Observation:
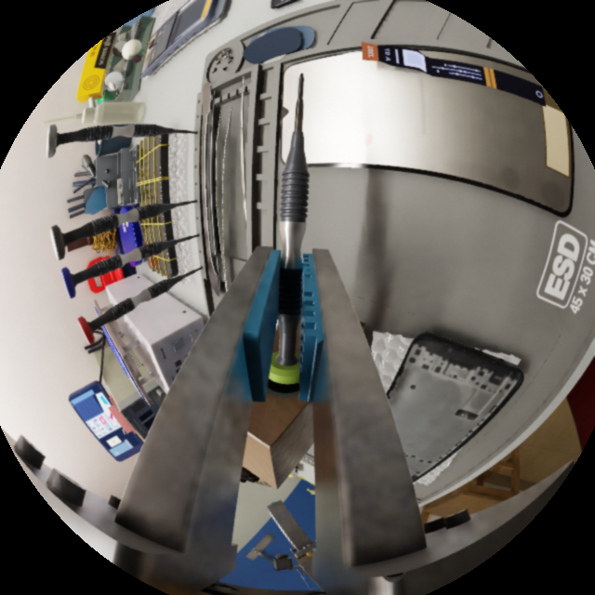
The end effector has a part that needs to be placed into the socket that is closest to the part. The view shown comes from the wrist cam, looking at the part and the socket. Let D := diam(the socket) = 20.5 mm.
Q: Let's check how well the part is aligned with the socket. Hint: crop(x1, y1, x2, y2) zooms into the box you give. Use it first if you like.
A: crop(170, 170, 400, 400)
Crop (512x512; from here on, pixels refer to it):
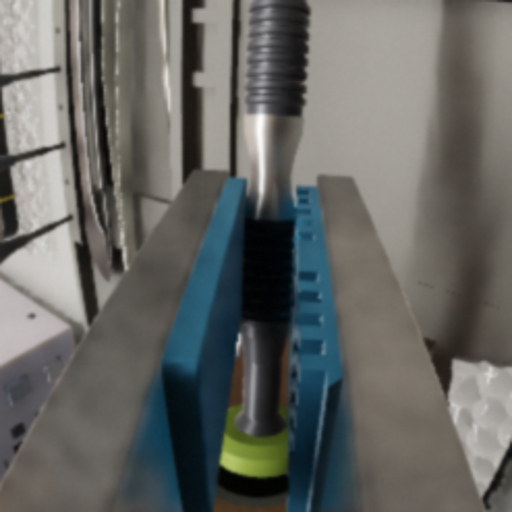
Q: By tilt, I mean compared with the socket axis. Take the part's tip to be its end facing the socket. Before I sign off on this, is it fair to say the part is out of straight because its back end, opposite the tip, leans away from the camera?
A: Yes
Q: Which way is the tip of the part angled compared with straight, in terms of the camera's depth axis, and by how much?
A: Toward the camera, 11°
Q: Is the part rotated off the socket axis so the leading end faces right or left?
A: left
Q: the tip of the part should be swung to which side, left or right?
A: right
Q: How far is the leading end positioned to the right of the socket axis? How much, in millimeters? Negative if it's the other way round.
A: 0.4
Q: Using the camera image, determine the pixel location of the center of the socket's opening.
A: (257, 455)
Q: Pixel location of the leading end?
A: (260, 447)
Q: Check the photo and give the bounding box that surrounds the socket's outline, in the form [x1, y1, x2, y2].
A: [203, 419, 312, 497]
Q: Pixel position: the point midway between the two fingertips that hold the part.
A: (270, 238)
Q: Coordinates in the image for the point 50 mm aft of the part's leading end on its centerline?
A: (271, 173)
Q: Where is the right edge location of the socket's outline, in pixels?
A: (311, 455)
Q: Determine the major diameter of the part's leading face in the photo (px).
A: 104 px
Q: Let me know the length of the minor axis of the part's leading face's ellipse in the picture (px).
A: 59 px
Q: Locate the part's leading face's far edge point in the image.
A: (259, 420)
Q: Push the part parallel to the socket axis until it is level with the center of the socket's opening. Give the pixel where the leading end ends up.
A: (260, 454)
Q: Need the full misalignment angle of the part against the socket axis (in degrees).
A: 11°
